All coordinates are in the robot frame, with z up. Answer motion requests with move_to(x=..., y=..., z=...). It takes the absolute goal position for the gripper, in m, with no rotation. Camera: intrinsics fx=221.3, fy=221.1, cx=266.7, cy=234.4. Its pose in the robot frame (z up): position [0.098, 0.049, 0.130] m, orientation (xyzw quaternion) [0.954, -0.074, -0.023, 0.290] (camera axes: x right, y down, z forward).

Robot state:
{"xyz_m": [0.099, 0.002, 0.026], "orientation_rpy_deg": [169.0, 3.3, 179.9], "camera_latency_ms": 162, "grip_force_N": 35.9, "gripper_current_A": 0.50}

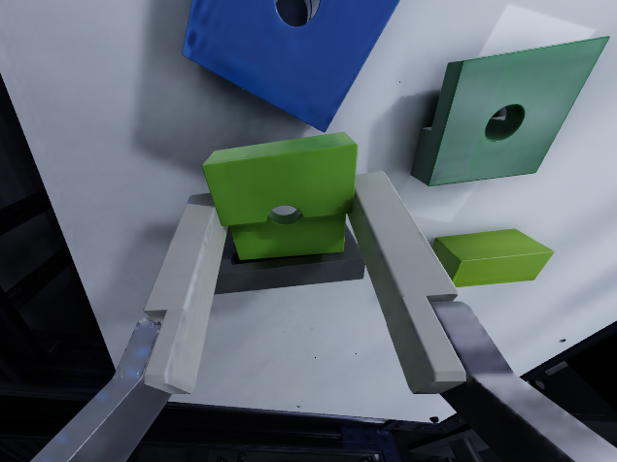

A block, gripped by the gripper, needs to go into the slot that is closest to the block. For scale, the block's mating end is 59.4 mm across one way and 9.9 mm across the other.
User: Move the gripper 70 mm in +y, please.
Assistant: move_to(x=0.099, y=0.072, z=0.026)
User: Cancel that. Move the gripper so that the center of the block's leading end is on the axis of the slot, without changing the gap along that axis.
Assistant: move_to(x=0.093, y=0.002, z=0.026)
